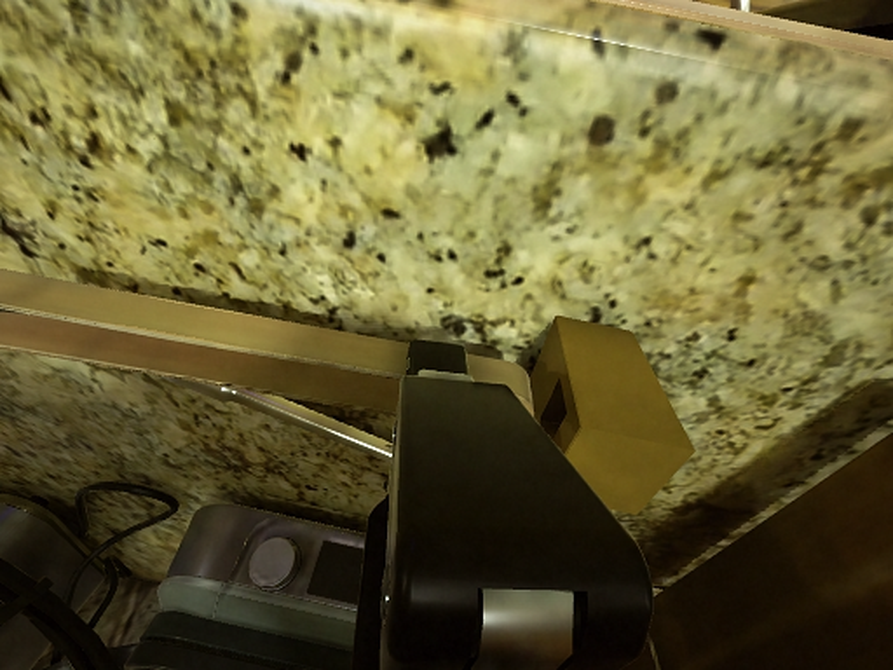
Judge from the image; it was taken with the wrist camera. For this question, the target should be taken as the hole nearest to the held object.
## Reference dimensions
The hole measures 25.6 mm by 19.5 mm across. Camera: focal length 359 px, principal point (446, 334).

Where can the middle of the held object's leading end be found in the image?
(530, 402)
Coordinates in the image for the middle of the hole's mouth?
(551, 416)
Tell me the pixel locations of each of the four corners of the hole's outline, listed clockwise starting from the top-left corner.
(559, 377), (566, 413), (543, 456), (539, 419)
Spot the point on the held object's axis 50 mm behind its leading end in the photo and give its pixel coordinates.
(409, 381)
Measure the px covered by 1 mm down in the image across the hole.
2.5
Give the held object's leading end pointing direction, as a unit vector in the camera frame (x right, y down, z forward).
[0.98, 0.18, 0.04]
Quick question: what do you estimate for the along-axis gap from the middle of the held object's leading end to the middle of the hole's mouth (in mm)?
8.7 mm
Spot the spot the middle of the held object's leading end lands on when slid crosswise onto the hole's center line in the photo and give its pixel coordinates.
(530, 412)
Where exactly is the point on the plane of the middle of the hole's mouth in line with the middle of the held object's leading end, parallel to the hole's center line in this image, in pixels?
(551, 407)
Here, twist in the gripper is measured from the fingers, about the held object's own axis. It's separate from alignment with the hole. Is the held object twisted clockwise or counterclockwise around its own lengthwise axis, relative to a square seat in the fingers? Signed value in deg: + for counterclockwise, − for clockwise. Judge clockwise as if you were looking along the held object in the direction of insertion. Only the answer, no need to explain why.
-1.1
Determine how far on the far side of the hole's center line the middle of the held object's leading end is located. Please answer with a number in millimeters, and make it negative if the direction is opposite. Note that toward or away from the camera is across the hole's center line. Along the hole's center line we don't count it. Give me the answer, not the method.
2.9
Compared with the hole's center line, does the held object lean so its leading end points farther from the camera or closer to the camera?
Farther
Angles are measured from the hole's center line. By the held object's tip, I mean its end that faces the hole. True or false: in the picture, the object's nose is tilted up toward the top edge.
True
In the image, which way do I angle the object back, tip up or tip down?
Tip down
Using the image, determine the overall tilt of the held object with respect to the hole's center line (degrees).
3.2°
